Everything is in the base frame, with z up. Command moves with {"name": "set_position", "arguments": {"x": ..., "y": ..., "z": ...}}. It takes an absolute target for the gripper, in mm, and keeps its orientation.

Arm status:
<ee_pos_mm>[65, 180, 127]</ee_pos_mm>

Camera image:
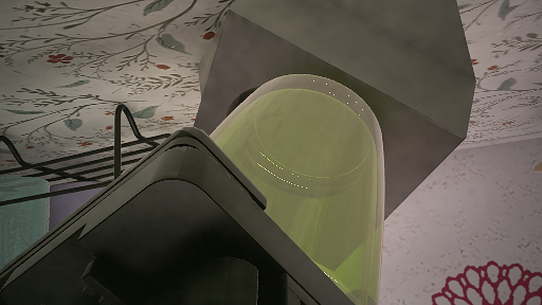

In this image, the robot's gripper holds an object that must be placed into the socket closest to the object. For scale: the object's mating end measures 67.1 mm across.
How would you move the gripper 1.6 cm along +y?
{"name": "set_position", "arguments": {"x": 65, "y": 196, "z": 127}}
